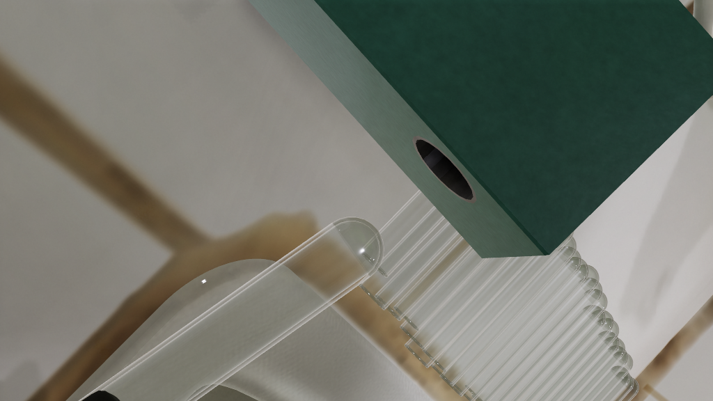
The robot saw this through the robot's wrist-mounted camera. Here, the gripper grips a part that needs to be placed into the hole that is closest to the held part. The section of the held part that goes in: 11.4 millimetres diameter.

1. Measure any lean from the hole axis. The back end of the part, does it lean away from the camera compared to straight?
Yes
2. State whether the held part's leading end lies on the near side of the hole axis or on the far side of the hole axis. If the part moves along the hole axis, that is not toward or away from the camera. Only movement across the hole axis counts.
Far side
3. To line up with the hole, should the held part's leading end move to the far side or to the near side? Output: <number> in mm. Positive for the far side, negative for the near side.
-3
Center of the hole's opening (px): [443, 169]
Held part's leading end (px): [378, 230]
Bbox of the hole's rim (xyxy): [415, 139, 472, 199]
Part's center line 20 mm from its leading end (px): [282, 298]
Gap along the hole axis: 15 mm
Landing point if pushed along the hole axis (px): [440, 172]
